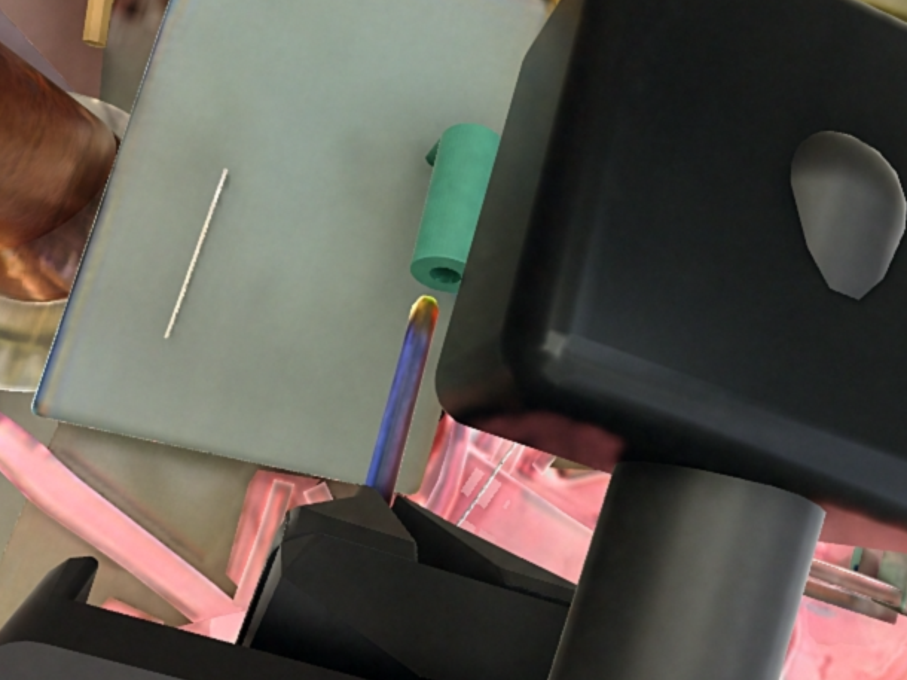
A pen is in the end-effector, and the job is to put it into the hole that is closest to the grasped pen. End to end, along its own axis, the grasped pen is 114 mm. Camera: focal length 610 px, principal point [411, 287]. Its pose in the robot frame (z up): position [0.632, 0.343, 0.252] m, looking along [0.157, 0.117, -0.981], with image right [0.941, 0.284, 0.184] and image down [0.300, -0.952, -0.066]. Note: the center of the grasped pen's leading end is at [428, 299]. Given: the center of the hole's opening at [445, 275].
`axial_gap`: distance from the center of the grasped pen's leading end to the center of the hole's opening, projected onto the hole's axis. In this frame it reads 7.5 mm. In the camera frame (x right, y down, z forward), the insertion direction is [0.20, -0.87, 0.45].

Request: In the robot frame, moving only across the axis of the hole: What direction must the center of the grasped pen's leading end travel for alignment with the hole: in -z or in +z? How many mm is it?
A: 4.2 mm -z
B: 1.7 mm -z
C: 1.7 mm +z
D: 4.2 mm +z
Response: D
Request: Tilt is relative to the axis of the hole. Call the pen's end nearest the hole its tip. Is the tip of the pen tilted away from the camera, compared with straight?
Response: No
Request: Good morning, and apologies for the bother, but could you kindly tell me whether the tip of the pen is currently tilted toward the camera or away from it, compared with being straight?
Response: Toward
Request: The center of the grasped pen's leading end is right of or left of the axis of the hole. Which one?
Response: Left
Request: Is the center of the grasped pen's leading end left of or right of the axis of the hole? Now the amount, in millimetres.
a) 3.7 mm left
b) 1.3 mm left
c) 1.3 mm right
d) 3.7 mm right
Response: a
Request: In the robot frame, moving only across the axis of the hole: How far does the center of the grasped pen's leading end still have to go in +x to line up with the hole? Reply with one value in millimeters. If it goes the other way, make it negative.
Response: 2.7
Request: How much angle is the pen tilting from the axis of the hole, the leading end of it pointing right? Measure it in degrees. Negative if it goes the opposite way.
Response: 2
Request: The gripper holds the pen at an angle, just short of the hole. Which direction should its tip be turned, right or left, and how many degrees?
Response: Left, 2 degrees
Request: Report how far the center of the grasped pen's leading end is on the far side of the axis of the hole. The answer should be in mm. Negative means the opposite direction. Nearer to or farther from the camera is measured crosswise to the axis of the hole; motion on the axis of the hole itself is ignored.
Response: 3.8
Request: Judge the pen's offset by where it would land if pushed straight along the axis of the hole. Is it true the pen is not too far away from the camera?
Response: No
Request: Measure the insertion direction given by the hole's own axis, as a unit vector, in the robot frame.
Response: [0.00, 0.94, -0.35]
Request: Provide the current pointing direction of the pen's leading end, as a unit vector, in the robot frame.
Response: [0.02, 0.96, -0.27]
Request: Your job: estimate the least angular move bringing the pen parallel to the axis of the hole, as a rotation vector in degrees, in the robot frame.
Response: [-5, 0, 1]
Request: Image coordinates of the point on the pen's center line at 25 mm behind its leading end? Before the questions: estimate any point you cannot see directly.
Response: [408, 375]
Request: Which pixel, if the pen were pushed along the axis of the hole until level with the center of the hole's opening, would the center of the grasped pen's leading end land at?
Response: [432, 278]
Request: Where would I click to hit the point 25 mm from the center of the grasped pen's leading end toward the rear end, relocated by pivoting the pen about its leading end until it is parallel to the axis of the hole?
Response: [412, 373]
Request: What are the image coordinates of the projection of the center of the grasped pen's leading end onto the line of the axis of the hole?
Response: [440, 296]
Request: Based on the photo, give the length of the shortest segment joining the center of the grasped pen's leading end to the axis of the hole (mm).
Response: 5.2
